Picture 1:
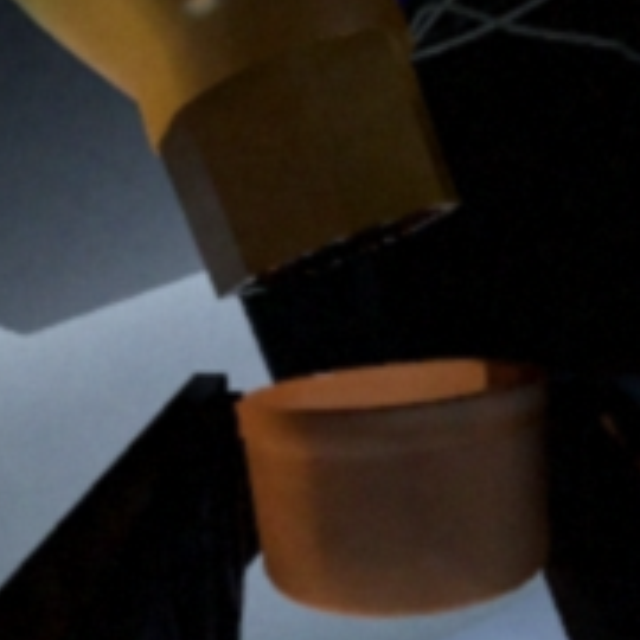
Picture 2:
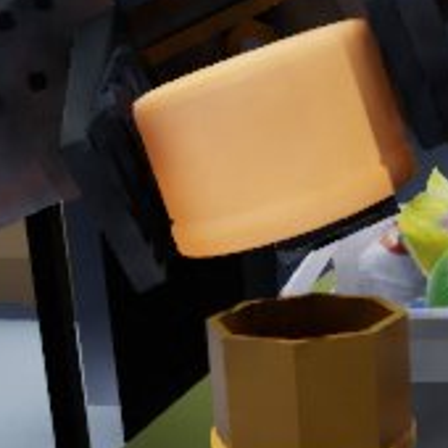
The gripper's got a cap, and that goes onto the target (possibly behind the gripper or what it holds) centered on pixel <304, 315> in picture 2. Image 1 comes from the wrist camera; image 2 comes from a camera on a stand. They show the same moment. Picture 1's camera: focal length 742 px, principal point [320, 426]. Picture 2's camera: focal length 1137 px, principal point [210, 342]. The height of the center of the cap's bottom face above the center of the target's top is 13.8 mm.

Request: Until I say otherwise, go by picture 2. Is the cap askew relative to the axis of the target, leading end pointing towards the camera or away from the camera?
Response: away
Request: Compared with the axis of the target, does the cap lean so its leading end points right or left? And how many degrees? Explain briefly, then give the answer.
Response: Leading end at [296, 208]
10 mm back along its center line: [270, 131]
If it were straight, that would be at [291, 126]
The difference has a component of 20.6 px left
At about 8.26 px/mm, that's 20.6 / 8.26 = 2.5 mm
Its tail end leans asin(2.5 / 10) = 14° that way, so its leading end points right
Final answer: right, 14°
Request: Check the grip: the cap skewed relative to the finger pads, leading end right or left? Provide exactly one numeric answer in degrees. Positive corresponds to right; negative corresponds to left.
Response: -6
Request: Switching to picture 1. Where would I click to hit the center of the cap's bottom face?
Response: [386, 383]
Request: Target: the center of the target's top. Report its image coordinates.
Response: [339, 253]
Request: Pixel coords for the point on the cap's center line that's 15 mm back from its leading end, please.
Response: [400, 523]
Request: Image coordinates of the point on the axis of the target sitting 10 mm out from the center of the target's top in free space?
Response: [374, 348]
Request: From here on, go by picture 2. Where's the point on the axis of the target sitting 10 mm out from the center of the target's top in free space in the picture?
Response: [299, 237]
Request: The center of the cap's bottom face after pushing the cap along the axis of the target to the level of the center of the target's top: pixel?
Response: [304, 315]
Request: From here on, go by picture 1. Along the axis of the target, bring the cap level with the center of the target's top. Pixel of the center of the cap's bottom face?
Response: [338, 253]
